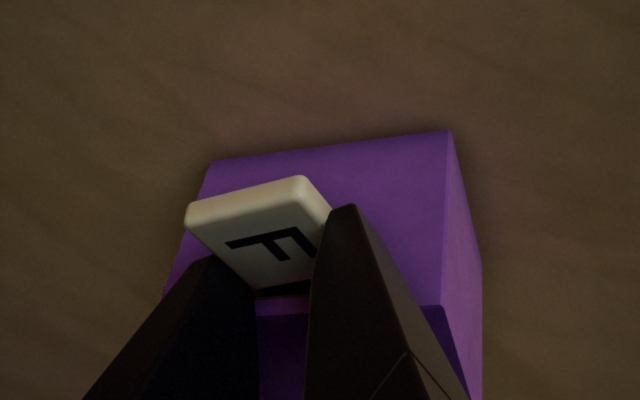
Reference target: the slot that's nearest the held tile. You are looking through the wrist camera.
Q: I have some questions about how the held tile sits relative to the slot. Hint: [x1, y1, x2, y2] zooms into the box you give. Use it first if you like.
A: [140, 120, 390, 370]
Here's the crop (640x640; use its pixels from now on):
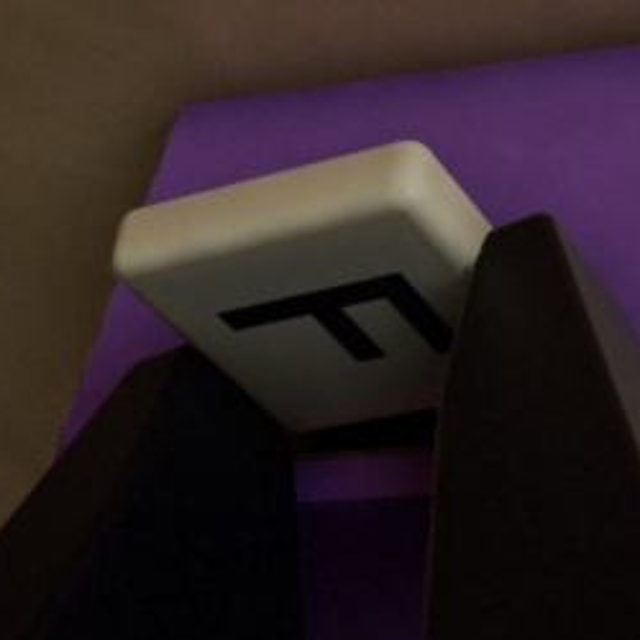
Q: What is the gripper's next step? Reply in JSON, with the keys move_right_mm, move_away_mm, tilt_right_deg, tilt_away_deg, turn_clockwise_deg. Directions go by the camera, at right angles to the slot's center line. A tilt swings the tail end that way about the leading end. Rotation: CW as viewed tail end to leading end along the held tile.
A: {"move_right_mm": -0.1, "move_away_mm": 0.5, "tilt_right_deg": 13, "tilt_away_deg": 3, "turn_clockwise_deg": 0}
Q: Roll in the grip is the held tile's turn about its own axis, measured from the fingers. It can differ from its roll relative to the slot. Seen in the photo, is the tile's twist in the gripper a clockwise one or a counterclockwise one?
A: It's a clockwise twist.
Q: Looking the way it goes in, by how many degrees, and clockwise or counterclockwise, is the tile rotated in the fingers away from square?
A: It's rotated 9° clockwise away from square.
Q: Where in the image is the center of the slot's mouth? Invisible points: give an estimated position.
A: (441, 411)
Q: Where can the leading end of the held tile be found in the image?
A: (429, 384)
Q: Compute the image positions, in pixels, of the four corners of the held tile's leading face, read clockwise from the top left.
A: (296, 381), (580, 323), (576, 387), (286, 442)
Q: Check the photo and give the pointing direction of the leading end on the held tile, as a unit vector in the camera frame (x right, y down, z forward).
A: [0.46, 0.56, 0.69]
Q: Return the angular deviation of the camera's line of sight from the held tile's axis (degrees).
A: 43°
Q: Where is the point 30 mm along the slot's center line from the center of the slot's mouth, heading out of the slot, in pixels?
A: (258, 17)
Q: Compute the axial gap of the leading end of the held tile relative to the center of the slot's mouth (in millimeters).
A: 3 mm
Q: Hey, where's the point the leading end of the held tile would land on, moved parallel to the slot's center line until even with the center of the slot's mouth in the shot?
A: (444, 416)
